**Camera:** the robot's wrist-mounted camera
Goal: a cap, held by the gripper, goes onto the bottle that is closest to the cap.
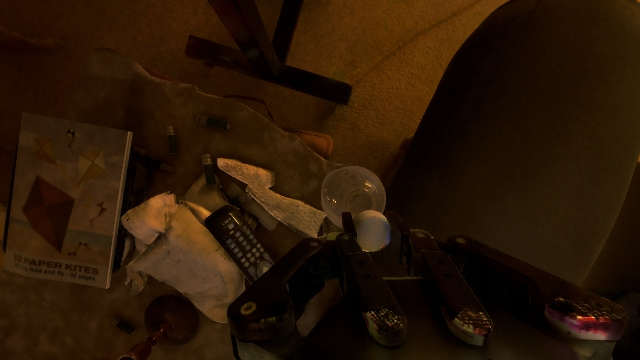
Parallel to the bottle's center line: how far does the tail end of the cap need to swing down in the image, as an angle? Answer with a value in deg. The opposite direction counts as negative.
-13
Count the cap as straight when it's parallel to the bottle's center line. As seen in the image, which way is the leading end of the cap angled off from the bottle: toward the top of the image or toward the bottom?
top
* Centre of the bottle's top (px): [361, 205]
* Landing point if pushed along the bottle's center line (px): [365, 223]
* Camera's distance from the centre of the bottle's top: 18.3 cm
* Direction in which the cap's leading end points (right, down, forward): [0.02, -0.26, 0.97]
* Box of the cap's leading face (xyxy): [349, 210, 388, 245]
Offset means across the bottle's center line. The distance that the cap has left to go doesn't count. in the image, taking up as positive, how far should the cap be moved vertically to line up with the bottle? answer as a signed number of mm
+15.1 mm
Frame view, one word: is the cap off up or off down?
down
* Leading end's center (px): [369, 228]
